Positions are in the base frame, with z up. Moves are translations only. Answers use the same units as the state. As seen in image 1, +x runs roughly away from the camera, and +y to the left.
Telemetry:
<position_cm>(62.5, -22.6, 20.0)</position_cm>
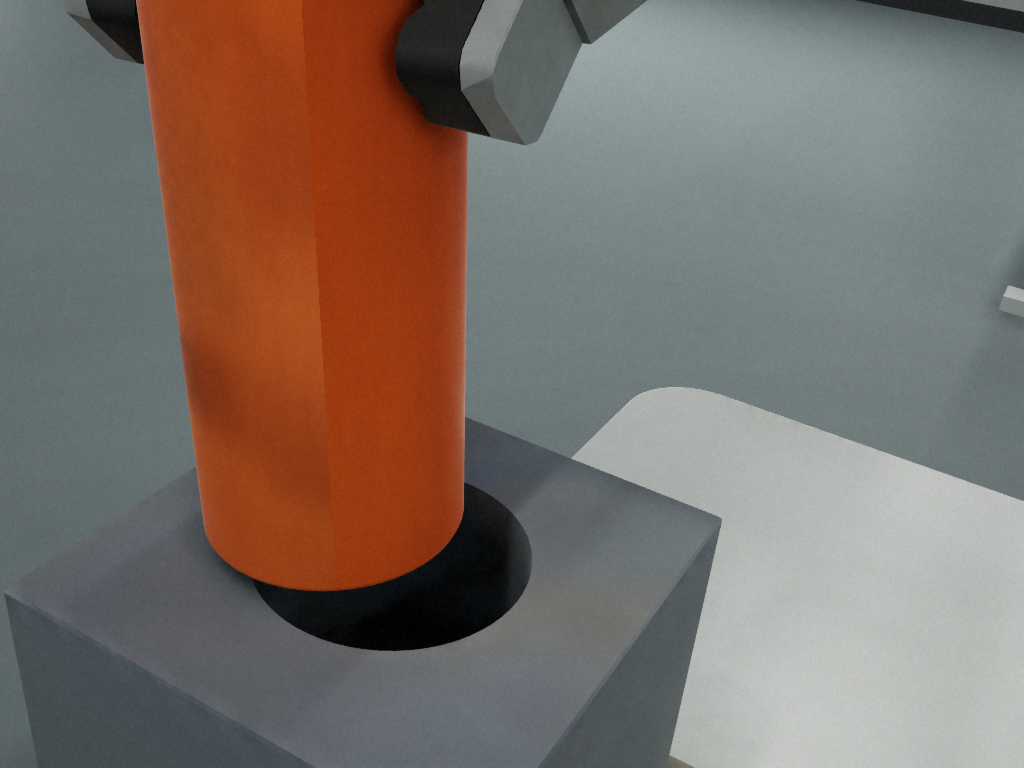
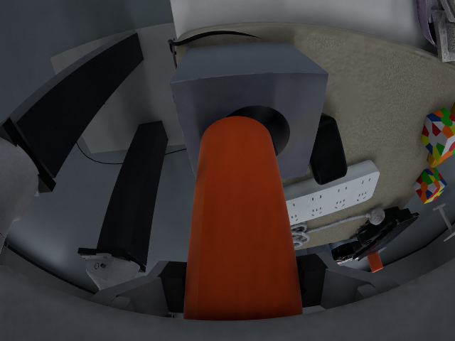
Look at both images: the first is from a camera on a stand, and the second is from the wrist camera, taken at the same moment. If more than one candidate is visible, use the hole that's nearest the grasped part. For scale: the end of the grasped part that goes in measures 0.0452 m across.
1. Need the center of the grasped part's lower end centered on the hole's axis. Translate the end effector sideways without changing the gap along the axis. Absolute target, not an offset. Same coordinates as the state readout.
(62.0, -23.6, 20.0)
